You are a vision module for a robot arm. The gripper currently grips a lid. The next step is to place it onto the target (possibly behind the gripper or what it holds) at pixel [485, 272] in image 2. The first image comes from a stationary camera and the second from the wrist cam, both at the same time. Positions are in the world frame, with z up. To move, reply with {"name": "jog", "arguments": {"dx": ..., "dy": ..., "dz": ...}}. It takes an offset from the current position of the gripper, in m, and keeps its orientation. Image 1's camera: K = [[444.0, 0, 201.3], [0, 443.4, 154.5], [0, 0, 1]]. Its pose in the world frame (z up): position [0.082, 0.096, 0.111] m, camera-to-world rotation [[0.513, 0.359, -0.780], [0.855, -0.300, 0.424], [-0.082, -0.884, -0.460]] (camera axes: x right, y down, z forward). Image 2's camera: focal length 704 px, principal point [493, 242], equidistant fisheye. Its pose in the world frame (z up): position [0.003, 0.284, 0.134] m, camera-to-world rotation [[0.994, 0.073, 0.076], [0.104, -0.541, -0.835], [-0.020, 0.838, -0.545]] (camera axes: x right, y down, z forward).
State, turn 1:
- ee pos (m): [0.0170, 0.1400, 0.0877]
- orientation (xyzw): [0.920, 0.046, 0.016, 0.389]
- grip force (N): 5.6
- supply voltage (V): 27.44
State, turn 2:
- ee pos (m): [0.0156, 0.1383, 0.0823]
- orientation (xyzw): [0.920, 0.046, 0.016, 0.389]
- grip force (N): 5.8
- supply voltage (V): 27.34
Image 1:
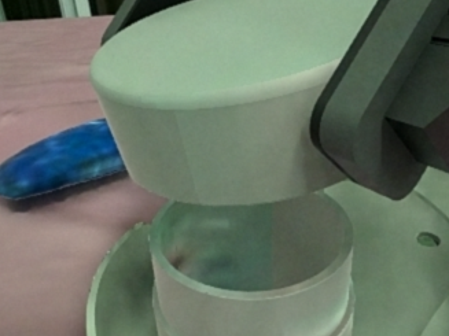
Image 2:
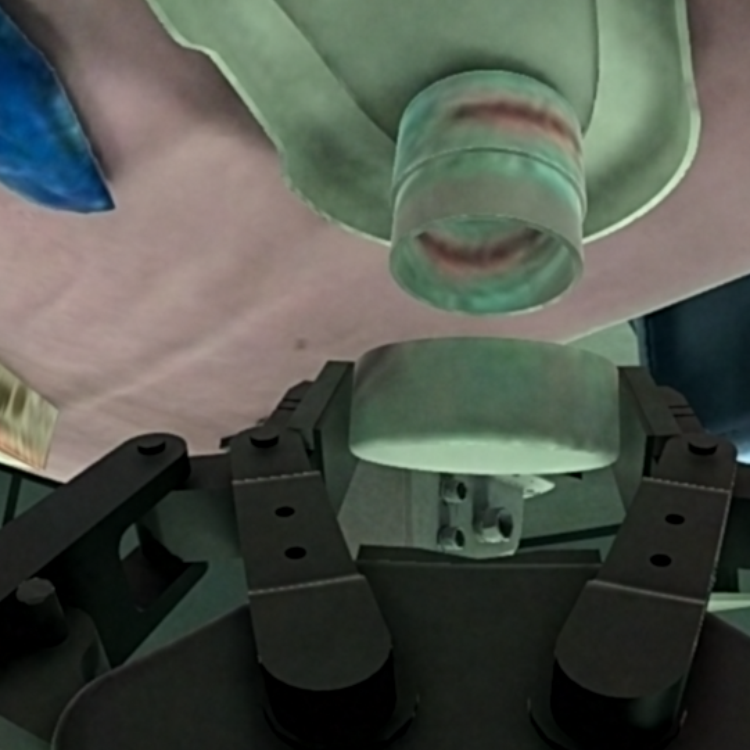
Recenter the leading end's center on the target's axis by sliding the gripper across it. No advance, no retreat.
{"name": "jog", "arguments": {"dx": -0.0006, "dy": -0.0020, "dz": 0.0000}}

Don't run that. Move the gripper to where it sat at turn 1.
{"name": "jog", "arguments": {"dx": 0.0014, "dy": 0.0017, "dz": 0.0054}}

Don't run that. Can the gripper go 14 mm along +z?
{"name": "jog", "arguments": {"dx": 0.0000, "dy": 0.0000, "dz": 0.0140}}
